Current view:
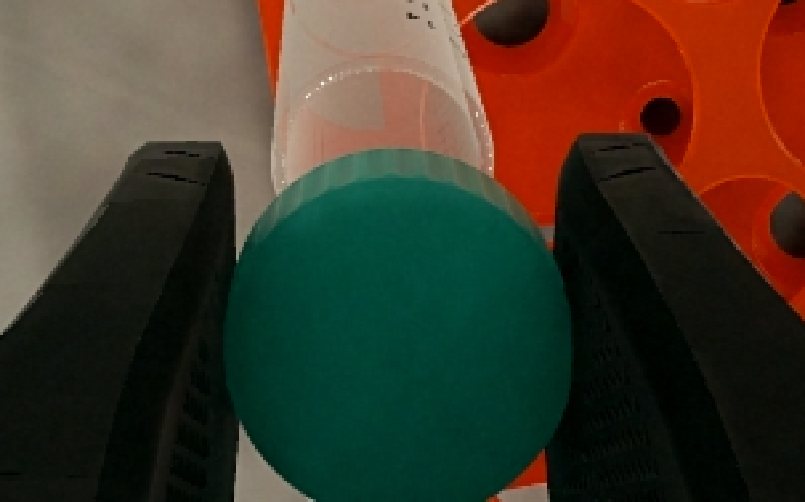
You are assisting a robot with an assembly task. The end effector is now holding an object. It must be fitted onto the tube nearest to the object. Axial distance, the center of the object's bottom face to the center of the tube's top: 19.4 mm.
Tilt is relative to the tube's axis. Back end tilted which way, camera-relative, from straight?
Toward the camera.
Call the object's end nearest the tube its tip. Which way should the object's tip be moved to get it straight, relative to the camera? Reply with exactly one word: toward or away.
toward
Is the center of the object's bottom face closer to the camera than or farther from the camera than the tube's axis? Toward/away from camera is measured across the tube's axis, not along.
Farther
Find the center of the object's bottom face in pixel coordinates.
(395, 311)
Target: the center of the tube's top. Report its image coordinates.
(382, 163)
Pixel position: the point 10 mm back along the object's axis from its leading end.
(398, 351)
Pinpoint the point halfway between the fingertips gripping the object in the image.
(392, 246)
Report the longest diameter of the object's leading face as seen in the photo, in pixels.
334
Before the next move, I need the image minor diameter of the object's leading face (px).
326
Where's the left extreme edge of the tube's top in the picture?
(270, 175)
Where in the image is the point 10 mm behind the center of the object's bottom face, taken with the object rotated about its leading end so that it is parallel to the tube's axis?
(402, 375)
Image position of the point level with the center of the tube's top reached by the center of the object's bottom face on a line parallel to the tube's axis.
(384, 211)
